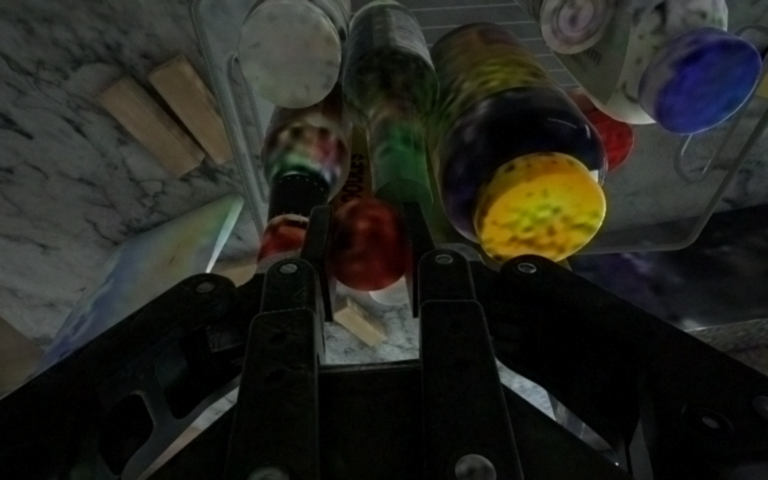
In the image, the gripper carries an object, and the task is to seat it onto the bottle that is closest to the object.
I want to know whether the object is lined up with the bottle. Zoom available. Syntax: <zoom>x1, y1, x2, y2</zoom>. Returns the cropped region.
<zoom>260, 120, 490, 350</zoom>
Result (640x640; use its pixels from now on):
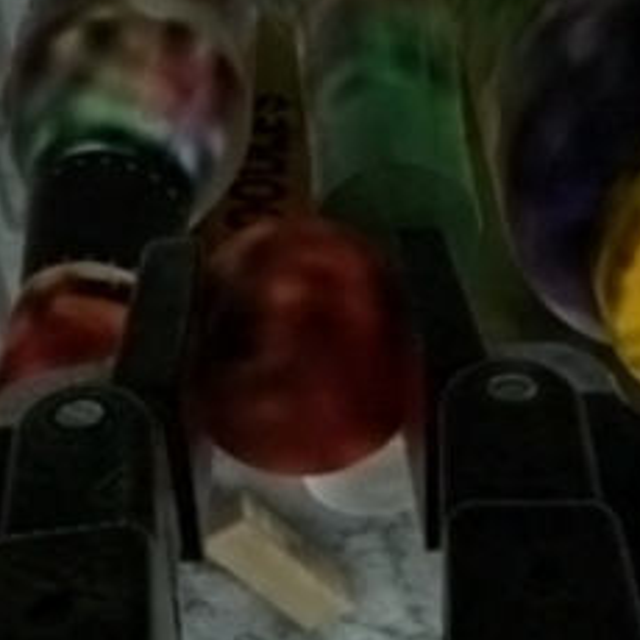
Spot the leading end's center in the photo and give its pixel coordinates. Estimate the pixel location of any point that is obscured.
(297,302)
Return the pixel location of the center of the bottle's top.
(397,234)
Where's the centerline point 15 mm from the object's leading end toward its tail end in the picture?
(300,380)
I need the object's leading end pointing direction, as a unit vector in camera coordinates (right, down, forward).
[-0.05, -0.60, 0.80]
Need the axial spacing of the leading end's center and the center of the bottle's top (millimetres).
9.7 mm
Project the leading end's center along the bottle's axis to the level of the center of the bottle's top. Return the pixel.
(297,252)
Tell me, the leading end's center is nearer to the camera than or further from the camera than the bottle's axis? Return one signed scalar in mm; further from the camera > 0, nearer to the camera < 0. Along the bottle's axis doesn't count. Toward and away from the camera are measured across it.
2.0
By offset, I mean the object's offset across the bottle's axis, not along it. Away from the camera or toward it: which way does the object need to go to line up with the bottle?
toward
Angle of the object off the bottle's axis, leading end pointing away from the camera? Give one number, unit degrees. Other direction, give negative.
5
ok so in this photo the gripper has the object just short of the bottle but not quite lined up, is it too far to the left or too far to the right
too far to the left
